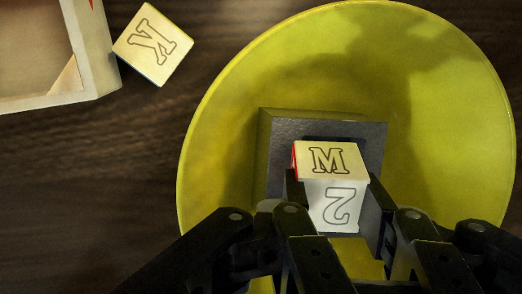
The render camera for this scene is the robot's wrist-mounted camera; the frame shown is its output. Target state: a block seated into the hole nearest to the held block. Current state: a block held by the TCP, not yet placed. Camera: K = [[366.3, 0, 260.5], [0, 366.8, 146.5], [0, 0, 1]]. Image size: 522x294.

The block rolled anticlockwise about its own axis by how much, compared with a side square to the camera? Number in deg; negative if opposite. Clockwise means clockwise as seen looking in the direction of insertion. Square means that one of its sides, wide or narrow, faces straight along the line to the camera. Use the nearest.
-17
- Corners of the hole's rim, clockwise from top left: [301, 135], [366, 138], [357, 199], [294, 199]
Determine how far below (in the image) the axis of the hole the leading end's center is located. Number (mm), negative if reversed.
-5.6
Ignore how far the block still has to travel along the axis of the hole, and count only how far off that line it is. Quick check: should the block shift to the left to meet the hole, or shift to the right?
It should shift to the right.
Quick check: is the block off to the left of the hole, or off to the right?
It's off to the left.
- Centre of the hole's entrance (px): [330, 168]
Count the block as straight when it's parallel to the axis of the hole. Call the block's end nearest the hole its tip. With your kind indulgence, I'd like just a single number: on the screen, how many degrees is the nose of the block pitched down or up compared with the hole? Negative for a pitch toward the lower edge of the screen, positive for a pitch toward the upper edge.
+17°
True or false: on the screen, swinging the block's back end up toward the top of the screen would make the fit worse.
False
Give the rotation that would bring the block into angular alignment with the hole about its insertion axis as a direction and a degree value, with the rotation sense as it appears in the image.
clockwise 5 deg
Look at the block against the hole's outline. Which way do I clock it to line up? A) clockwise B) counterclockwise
A
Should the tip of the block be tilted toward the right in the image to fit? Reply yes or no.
no
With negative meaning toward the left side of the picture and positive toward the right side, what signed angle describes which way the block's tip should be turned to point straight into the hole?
-12°
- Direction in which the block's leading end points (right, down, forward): [0.02, -0.51, 0.86]
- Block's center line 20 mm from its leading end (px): [326, 191]
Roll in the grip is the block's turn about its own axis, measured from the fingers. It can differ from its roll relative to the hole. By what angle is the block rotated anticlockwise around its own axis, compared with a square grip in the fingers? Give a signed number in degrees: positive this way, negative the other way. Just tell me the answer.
1
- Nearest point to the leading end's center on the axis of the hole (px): [340, 175]
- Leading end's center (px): [321, 166]
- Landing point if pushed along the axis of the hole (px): [312, 159]
